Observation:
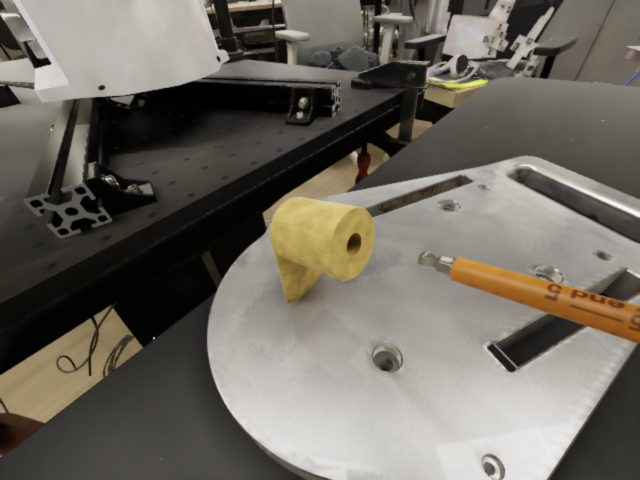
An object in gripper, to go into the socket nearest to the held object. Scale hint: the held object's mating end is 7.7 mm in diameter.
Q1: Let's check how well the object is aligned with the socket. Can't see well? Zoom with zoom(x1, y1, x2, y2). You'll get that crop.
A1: zoom(330, 150, 550, 370)
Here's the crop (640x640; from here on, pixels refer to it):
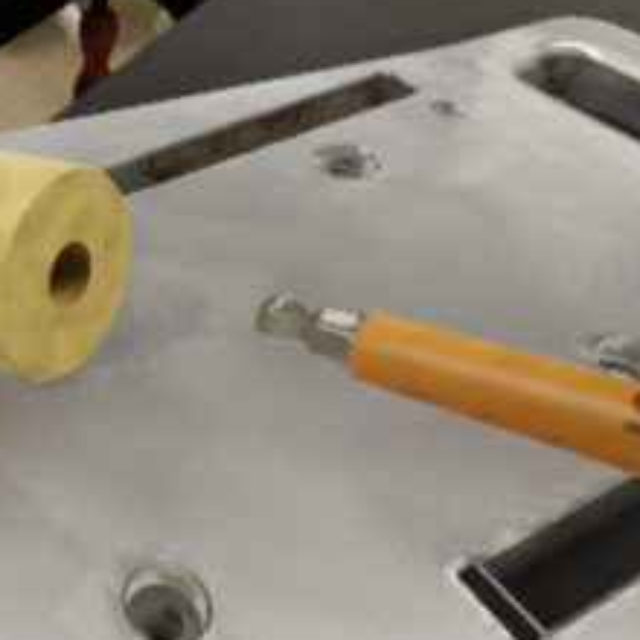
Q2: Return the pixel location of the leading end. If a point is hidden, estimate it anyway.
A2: [263, 315]
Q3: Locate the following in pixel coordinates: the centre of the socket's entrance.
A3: [70, 275]
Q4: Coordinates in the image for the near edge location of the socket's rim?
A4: [51, 270]
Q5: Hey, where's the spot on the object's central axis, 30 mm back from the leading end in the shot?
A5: [567, 407]
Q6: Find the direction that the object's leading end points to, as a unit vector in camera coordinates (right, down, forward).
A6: [-0.66, -0.23, 0.71]
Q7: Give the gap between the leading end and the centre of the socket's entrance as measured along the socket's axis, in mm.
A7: 21.5 mm
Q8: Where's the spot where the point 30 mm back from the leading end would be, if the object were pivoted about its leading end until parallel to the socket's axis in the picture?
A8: [574, 397]
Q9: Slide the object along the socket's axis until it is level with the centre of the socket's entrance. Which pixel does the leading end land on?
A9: [110, 274]
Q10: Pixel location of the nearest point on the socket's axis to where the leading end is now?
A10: [229, 319]
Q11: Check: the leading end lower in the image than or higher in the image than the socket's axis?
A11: Higher
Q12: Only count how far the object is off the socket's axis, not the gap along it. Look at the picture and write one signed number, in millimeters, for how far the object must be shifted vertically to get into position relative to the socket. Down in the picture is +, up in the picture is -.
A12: +1.5 mm
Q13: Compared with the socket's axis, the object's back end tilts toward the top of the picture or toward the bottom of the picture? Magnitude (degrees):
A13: Down, 2°
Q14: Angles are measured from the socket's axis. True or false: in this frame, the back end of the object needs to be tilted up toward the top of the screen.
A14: True
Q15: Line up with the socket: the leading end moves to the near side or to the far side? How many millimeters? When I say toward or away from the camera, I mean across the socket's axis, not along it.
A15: Near side, 9.0 mm
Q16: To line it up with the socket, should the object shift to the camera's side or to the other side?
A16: the camera's side
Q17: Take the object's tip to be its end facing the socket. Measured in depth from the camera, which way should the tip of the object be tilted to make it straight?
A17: Toward the camera
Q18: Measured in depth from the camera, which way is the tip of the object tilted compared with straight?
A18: Away from the camera
